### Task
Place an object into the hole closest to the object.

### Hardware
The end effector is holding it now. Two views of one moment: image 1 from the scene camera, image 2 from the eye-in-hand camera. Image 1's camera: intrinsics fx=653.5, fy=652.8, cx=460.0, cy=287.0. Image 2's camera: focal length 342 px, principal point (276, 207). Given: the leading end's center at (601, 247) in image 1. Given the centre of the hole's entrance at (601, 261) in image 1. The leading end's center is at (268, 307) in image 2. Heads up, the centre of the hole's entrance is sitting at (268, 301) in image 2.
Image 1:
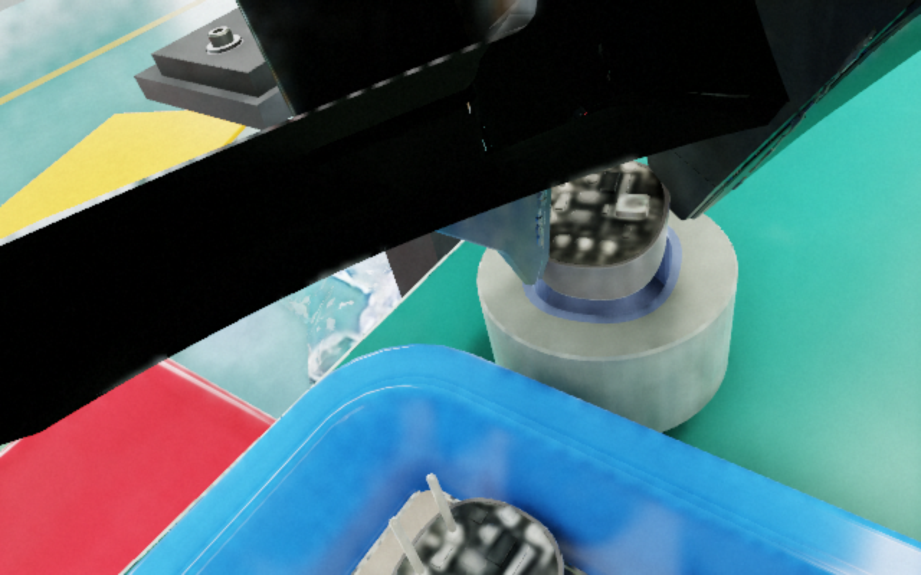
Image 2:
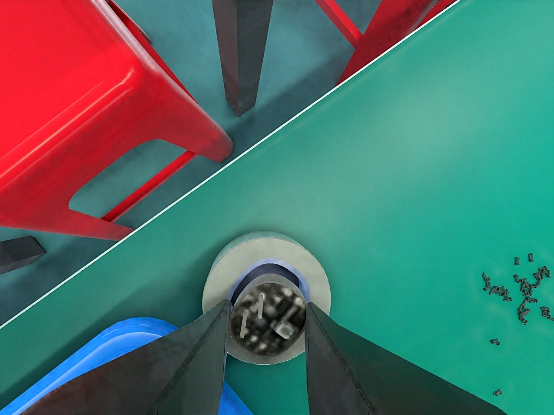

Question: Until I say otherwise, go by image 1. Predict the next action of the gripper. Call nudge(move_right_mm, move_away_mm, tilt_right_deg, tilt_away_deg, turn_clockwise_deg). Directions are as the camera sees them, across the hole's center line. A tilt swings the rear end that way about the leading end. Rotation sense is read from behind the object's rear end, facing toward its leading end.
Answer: nudge(-0.2, 0.6, 2, 8, 0)
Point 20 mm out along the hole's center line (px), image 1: (595, 176)
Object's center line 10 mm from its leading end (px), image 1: (596, 210)
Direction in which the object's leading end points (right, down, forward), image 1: [0.25, 0.62, 0.75]
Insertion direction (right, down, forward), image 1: [0.20, 0.72, 0.66]
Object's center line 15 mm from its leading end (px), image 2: (268, 326)
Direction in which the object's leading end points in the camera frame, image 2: [-0.02, -0.14, 0.99]
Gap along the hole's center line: 4.1 mm
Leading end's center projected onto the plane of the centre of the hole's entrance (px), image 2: (267, 303)
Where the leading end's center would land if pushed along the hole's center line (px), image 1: (602, 263)
